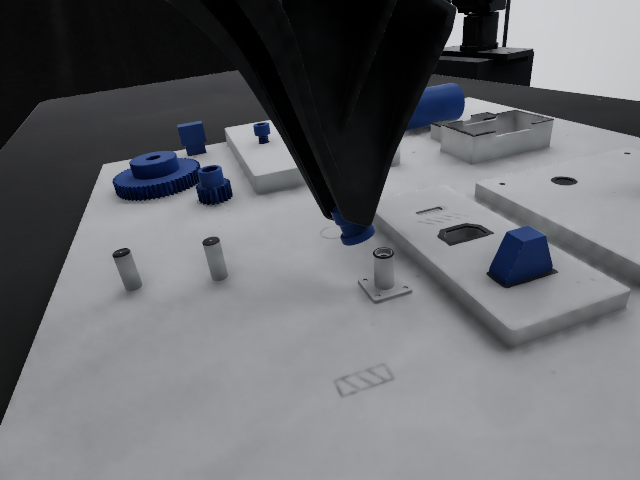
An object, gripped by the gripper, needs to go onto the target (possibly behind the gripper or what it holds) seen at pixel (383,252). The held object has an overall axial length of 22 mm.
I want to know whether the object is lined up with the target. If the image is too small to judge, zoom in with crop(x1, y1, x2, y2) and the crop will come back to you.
crop(290, 190, 410, 310)
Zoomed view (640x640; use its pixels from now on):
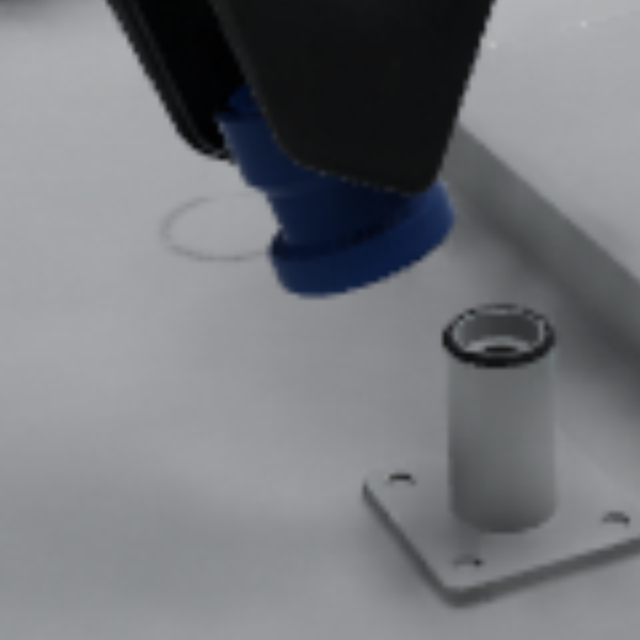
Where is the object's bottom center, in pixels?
(369, 253)
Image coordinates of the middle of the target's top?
(498, 331)
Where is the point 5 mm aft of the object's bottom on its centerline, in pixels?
(345, 194)
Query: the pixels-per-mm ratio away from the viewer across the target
6.9
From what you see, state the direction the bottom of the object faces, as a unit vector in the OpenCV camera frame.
[0.39, 0.87, 0.29]
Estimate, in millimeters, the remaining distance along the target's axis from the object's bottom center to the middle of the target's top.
5 mm
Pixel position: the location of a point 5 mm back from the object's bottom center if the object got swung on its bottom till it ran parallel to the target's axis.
(365, 194)
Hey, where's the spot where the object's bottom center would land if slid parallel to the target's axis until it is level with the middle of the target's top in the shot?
(373, 315)
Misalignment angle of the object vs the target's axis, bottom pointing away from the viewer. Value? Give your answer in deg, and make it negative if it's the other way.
-8.4
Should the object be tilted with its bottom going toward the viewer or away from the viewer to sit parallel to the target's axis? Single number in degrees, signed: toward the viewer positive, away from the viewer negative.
-8.4
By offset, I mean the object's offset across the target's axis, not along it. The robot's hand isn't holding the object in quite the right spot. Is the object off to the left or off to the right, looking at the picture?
It's off to the left.
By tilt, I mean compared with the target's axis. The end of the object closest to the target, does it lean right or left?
It leans right.
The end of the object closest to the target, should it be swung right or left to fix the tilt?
It should be swung left.
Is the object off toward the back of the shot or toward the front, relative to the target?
Toward the back
